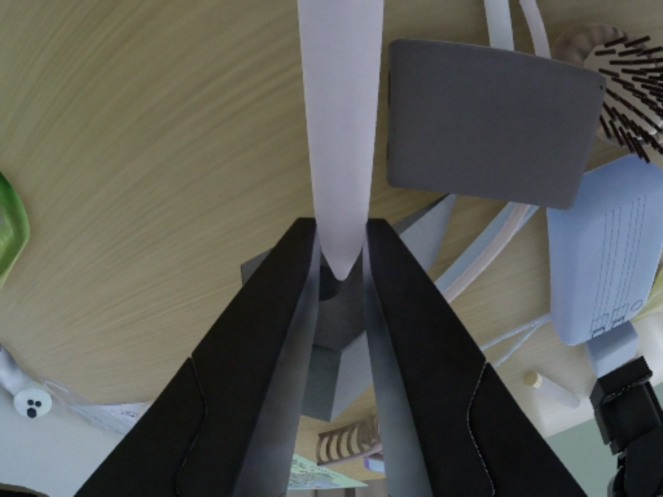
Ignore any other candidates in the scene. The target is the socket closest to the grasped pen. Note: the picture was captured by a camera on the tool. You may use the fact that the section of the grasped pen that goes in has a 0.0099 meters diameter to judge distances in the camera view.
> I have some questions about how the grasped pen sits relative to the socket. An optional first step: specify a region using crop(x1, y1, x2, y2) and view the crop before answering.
crop(230, 120, 460, 350)
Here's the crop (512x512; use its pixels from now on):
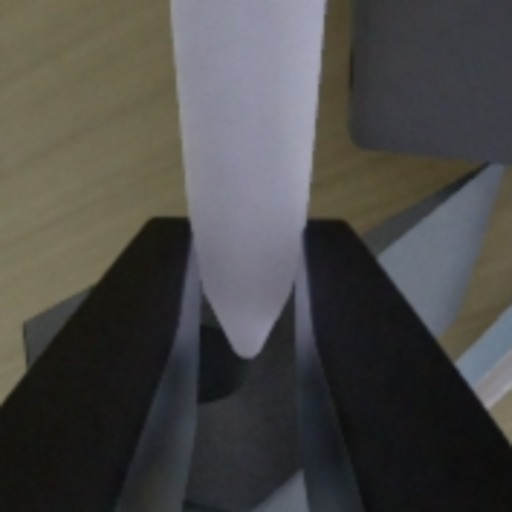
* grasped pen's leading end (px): (247, 345)
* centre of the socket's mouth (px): (193, 361)
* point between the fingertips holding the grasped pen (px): (260, 239)
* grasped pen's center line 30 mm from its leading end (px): (248, 141)
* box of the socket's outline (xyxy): [137, 324, 249, 403]
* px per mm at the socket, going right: 9.2
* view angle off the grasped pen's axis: 31°
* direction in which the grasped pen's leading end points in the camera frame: [0.02, 0.58, 0.81]
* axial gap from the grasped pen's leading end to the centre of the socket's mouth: 2.3 mm
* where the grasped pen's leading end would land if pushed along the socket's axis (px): (245, 360)
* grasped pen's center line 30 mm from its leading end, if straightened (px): (275, 87)

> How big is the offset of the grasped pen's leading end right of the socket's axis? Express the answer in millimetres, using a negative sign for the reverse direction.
5.7

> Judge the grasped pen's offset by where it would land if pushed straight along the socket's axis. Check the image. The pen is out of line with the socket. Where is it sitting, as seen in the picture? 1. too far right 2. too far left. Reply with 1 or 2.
1

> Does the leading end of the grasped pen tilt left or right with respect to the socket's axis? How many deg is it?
right, 4°

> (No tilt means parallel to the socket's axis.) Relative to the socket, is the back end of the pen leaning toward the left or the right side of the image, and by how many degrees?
Toward the left side, 4 degrees

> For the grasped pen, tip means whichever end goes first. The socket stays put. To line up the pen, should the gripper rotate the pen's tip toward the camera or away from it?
Rotate the tip 15° toward the camera.

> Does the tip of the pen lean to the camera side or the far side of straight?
It leans to the far side, by 15°.

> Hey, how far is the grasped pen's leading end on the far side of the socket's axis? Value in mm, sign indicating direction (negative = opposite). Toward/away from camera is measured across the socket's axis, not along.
0.8

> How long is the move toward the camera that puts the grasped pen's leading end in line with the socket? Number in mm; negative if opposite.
0.8
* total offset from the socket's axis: 5.7 mm
